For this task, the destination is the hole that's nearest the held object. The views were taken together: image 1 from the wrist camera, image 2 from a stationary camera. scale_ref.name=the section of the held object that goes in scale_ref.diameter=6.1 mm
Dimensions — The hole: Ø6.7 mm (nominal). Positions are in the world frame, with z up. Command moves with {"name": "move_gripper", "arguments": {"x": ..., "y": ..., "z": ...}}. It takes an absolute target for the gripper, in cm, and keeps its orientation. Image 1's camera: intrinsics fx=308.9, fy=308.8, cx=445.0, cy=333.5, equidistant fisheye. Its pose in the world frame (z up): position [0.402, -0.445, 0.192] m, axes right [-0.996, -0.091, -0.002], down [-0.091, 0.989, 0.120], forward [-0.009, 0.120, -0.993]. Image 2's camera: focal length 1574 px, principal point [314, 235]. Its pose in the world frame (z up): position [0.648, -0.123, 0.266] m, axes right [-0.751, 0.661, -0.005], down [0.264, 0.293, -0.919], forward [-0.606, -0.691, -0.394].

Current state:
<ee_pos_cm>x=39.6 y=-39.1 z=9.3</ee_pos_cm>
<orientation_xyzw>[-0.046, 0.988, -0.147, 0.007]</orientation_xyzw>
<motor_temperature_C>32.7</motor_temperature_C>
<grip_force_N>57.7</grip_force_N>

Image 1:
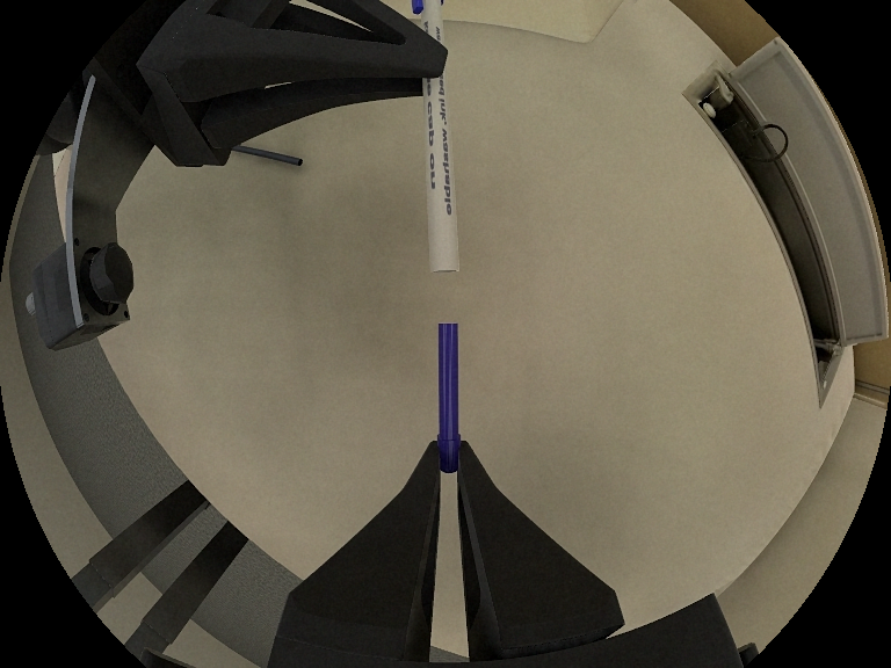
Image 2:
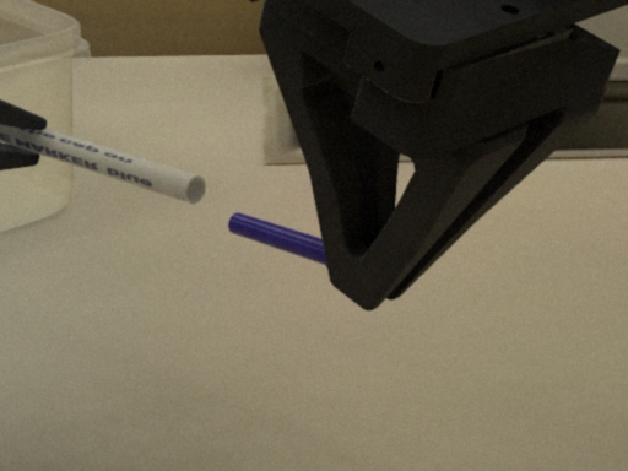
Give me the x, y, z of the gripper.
x=39.6 y=-39.1 z=9.3
